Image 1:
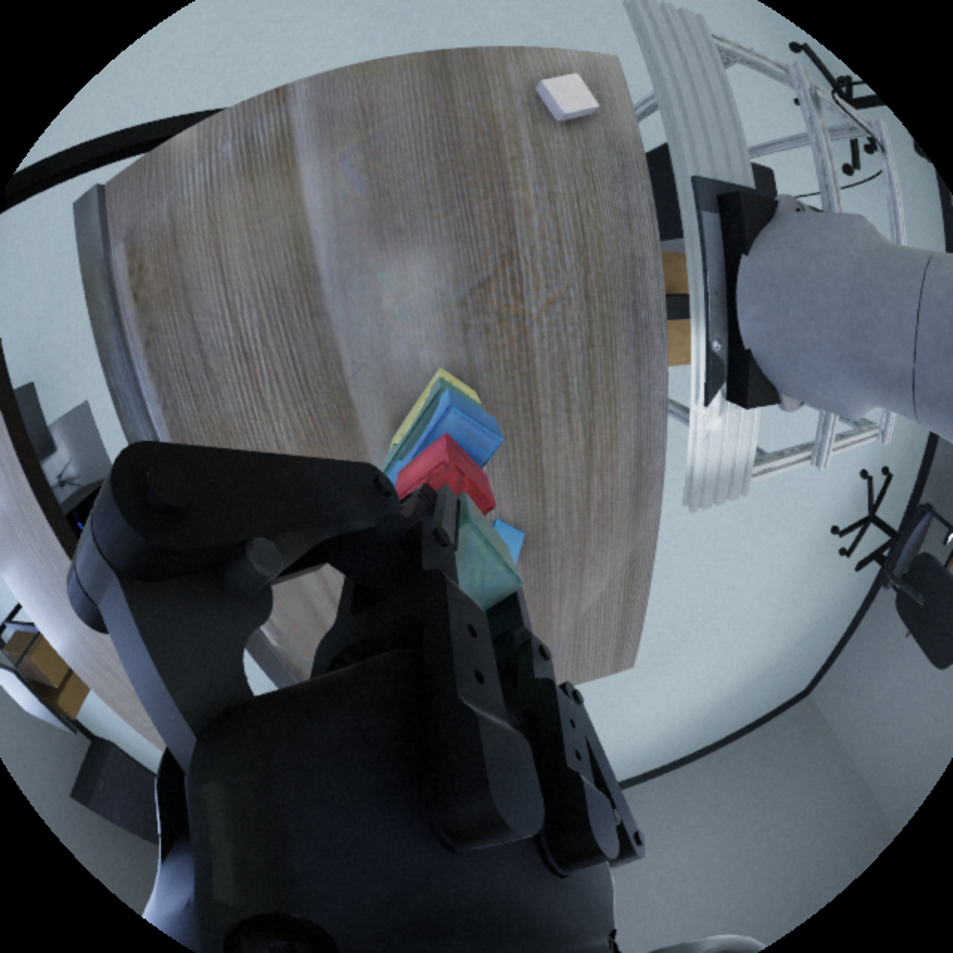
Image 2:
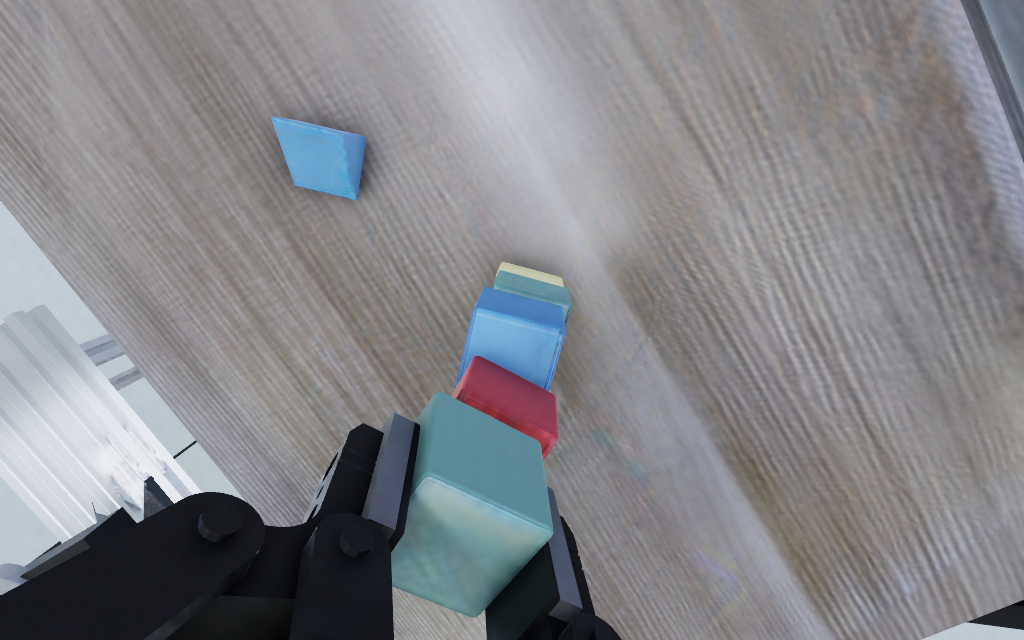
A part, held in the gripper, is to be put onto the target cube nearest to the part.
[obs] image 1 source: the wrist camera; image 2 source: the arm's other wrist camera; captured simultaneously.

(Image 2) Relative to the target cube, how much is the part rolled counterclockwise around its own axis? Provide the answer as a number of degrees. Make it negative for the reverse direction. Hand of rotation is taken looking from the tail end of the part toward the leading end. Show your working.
Across its leading end, its midline runs from [406, 432] to [509, 482]
Matched to the target cube, that would run from [403, 436] to [511, 479]
So it's rolled about 5° clockwise
Answer: -5
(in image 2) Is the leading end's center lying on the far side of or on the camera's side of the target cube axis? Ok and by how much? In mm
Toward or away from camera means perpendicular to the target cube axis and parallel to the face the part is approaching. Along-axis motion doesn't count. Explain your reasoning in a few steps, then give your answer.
Image 2: leading end at [459, 458], target cube at [486, 457]
Image 1: leading end at [454, 542], target cube at [445, 506]
Let g be the gap along the axis, d the offset away from image 2's camera, and s the offset to the right in image 2
s ≈ -6.7 mm
In image 2 it looks 1.5 mm out along the axis: 0.5 g + 0.86 d + 0.04 s = 1.5
In image 1 it looks 13.6 mm out along the axis: 0.51 g - 0.68 d - 0.53 s = 13.6
Solving: g = 12.6 mm, d = -5.3 mm
Answer: 5.3 mm to the camera's side
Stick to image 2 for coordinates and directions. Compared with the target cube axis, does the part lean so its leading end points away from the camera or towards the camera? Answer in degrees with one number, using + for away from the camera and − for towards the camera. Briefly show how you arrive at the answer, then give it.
Leading end at [459, 458]
20 mm back along its center line: [453, 520]
If it were straight, that would be at [444, 506]
The difference has a component of 12.2 px away from the camera
At about 4.07 px/mm, that's 12.2 / 4.07 = 3.0 mm
Its tail end leans asin(3.0 / 20) = 9° that way, so its leading end points towards the camera
Answer: -9
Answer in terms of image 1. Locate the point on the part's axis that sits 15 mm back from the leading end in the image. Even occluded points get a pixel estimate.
[456, 561]
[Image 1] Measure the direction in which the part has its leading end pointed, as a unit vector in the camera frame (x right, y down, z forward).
[-0.10, -0.26, 0.96]
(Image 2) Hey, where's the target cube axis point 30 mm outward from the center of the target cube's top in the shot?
[472, 526]
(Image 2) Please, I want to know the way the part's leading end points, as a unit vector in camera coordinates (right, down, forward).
[-0.03, -0.43, 0.90]
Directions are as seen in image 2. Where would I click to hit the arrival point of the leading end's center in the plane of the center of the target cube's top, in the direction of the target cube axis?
[466, 434]
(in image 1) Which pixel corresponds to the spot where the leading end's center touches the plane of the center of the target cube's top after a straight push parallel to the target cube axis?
[452, 524]
